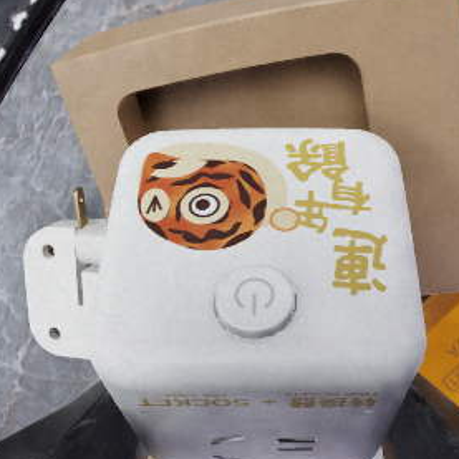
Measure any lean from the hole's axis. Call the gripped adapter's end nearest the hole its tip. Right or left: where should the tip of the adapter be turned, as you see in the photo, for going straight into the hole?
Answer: right
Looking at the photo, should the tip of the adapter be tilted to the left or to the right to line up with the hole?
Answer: To the right.
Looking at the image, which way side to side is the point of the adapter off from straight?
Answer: Left
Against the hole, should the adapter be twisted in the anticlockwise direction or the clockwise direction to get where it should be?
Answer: anticlockwise
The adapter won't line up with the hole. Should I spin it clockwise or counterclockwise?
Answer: Spin it 13° counterclockwise.
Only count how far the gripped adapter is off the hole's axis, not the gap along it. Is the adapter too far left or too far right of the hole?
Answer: right
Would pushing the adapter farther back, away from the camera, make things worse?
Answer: No
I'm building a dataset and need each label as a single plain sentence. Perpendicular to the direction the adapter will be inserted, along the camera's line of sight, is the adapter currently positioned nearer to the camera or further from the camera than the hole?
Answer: It is positioned nearer to the camera.
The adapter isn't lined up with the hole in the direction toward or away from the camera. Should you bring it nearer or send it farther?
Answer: Farther
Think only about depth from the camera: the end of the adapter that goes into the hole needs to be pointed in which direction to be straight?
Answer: Away from the camera
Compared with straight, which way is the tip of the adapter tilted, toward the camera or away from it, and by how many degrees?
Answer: Toward the camera, 18°
